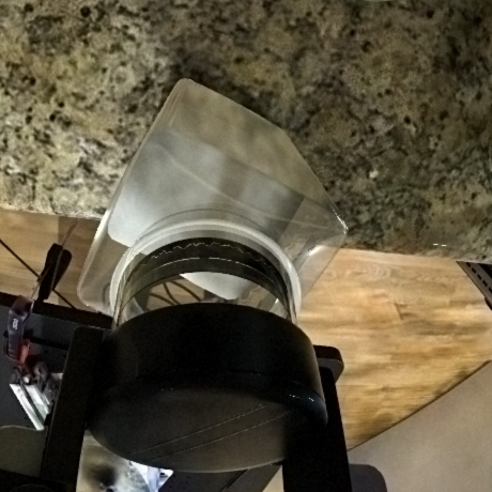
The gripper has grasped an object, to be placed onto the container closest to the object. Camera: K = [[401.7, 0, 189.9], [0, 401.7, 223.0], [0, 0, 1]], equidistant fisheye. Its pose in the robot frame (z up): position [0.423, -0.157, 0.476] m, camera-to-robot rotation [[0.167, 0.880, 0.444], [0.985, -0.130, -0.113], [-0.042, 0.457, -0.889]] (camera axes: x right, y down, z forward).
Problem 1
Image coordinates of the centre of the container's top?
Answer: [204, 345]
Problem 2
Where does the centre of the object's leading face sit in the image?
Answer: [206, 370]
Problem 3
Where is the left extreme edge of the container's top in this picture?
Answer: [110, 341]
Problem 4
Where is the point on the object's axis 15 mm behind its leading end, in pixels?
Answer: [206, 424]
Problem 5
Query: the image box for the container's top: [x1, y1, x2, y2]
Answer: [110, 267, 299, 402]
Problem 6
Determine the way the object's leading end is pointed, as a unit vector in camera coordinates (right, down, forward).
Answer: [0.02, -0.61, 0.79]
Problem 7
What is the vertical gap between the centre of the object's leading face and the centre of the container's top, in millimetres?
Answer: 5.3 mm
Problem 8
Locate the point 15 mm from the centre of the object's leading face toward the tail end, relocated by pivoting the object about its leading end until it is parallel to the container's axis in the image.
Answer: [205, 418]
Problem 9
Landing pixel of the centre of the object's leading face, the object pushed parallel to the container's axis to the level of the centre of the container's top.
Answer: [206, 355]
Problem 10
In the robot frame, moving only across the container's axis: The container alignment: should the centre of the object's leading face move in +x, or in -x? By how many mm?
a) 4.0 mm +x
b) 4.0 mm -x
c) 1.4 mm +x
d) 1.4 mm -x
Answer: b
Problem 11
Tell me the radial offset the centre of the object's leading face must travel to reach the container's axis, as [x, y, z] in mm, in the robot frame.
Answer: [-4.0, 0.0, 0.0]
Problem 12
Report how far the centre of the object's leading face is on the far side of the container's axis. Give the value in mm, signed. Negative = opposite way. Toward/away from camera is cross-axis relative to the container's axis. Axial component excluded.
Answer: 3.9
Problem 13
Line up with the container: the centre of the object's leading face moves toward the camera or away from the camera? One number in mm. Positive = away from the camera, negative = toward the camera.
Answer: -3.9
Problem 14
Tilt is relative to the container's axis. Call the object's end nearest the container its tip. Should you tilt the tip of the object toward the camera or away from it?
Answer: away
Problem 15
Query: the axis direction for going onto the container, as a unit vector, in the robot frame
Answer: [0.00, 0.00, -1.00]
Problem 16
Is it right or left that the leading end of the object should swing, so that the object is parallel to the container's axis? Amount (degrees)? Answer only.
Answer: Right, 1°
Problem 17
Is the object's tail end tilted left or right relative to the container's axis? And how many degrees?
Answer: Right, 1°
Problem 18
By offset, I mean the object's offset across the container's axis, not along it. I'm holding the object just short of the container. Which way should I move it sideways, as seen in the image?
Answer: Left.
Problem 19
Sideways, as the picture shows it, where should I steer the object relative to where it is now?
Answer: Further left
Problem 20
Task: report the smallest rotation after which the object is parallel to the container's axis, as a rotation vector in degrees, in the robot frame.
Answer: [-1, -11, 0]
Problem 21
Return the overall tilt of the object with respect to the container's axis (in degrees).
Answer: 11°
